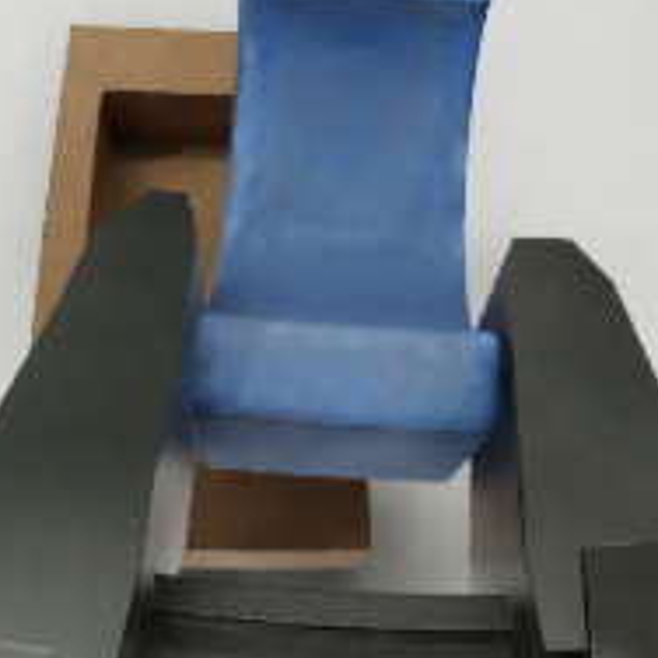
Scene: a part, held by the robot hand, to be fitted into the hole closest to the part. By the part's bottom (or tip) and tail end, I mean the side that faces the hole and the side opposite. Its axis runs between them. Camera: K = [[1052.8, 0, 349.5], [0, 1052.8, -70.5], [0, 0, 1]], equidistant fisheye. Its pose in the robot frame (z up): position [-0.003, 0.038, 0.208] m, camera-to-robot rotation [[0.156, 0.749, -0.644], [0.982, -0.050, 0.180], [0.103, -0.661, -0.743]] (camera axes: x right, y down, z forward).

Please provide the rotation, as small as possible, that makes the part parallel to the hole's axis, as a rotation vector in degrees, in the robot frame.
[-2, -2, 0]

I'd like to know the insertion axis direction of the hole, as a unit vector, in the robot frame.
[0.00, 0.00, -1.00]

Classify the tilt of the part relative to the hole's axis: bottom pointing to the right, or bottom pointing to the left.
Right

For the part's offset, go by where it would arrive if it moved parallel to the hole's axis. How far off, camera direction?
7.1 mm too close to the camera.

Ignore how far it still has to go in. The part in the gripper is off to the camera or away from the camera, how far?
To the camera, 7.1 mm.

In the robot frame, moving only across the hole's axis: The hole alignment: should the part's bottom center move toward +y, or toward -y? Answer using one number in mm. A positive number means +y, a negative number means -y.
-19.9

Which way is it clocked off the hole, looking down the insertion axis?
Clockwise

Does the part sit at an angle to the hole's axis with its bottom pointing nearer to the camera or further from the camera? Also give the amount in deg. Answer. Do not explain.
3° further

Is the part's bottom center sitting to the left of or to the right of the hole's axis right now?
Right

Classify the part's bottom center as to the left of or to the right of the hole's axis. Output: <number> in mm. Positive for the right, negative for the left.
21.4
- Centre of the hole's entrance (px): (184, 262)
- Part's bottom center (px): (340, 248)
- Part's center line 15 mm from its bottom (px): (348, 201)
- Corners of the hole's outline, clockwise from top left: (101, 89), (285, 96), (289, 461), (68, 453)
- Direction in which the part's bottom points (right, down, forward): [-0.07, 0.63, 0.78]
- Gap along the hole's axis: 25.1 mm
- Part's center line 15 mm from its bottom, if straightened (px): (353, 196)
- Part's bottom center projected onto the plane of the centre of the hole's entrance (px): (324, 316)
